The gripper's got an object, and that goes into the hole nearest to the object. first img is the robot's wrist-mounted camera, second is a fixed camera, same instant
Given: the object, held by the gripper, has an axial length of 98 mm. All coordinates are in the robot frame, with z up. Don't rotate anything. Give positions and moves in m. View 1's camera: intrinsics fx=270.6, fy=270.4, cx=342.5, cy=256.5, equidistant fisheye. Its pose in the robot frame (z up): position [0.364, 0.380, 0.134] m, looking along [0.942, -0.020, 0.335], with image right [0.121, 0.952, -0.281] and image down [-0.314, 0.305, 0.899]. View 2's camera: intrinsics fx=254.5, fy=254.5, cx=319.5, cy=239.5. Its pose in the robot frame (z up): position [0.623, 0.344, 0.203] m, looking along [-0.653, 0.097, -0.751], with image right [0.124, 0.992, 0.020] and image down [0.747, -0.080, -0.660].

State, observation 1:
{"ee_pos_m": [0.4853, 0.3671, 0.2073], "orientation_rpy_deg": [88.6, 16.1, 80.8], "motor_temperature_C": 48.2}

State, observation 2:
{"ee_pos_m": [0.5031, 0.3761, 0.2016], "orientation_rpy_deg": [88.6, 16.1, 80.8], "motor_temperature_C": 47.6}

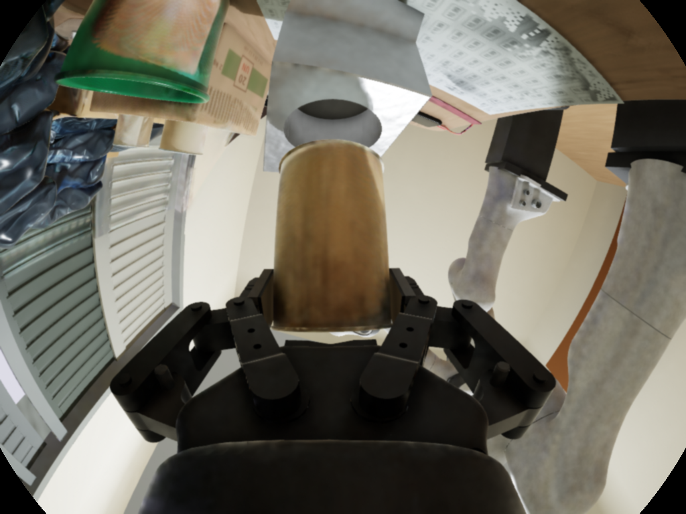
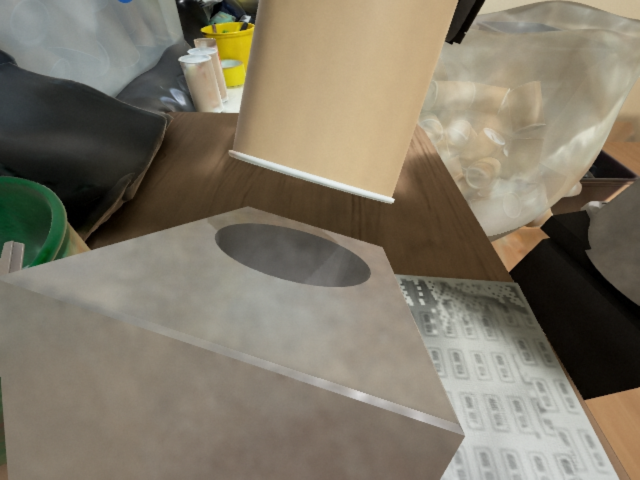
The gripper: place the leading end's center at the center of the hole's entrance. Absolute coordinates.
[0.5180, 0.3673, 0.1767]
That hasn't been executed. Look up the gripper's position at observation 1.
[0.4853, 0.3671, 0.2073]
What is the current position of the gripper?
[0.5031, 0.3761, 0.2016]
